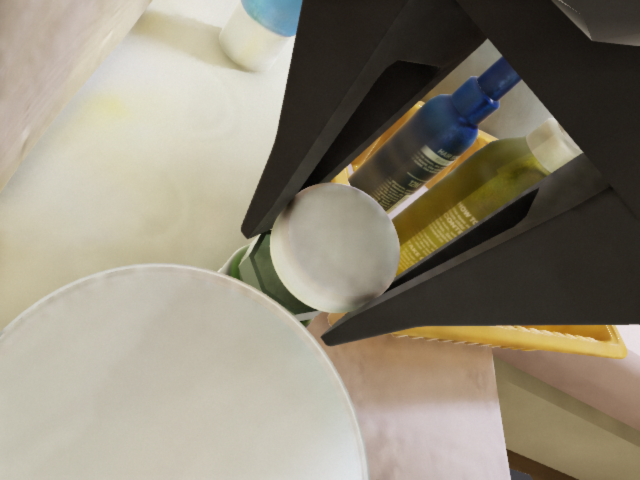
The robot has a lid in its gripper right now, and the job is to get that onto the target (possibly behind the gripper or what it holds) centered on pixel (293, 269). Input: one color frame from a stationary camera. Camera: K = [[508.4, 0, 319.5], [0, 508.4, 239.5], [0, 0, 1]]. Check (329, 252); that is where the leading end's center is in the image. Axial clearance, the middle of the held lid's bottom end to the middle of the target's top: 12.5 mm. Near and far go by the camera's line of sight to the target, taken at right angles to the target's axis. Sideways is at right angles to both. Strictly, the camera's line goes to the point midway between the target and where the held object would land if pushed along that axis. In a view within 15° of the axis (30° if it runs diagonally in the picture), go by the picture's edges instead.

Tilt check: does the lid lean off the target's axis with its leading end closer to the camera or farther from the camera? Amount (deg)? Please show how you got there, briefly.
Leading end at (329, 252)
10 mm back along its center line: (346, 237)
If it were straight, that would be at (353, 232)
The difference has a component of 7.0 px closer to the camera
At about 2.51 px/mm, that's 7.0 / 2.51 = 2.8 mm
Its tail end leans asin(2.8 / 10) = 16° that way, so its leading end points farther from the camera
So: 16° farther

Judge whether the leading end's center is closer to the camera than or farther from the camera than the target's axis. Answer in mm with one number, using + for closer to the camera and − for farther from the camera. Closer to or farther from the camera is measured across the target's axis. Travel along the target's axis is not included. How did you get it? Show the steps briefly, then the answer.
Leading end at (329, 252), target at (293, 269)
Gap along the axis ≈ 12.5 mm
Pushed straight on, it lands at (303, 274)
Its miss has a component of 3.9 px farther from the camera
Scale that way ≈ 2.58 px/mm
Offset = 3.9 / 2.58 = 1.5 mm
So: -1.5
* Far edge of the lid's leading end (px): (366, 218)
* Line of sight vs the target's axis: 45°
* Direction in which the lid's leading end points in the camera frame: [-0.39, 0.38, 0.84]
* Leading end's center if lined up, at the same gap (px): (319, 246)
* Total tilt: 16°
